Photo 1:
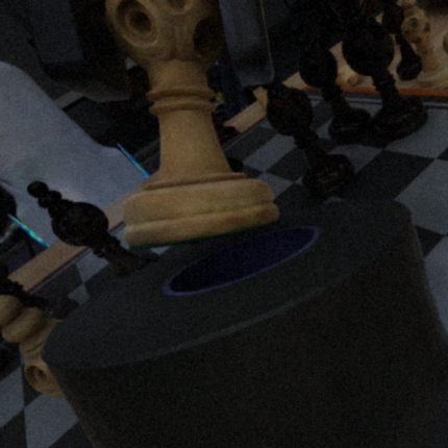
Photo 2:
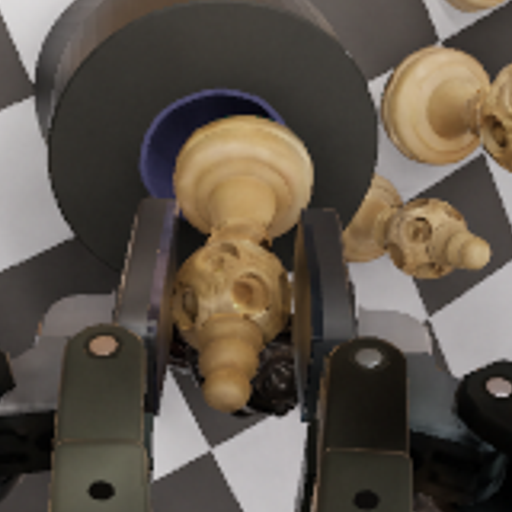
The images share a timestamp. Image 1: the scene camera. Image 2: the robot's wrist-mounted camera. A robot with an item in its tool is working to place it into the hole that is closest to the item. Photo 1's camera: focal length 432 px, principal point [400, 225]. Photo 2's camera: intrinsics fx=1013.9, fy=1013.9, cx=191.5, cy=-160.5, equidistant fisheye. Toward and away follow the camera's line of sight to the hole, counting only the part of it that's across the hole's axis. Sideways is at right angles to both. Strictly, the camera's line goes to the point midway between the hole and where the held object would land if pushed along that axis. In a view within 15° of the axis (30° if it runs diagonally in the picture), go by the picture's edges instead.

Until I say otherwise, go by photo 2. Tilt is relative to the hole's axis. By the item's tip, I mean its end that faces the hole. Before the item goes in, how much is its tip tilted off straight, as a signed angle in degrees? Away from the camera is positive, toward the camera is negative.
-4°
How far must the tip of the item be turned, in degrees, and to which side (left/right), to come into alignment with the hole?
11 degrees, left
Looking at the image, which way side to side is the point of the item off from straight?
Right
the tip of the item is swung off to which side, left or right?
right
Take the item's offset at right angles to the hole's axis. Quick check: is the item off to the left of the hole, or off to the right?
It's off to the right.
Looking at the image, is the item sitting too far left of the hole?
No
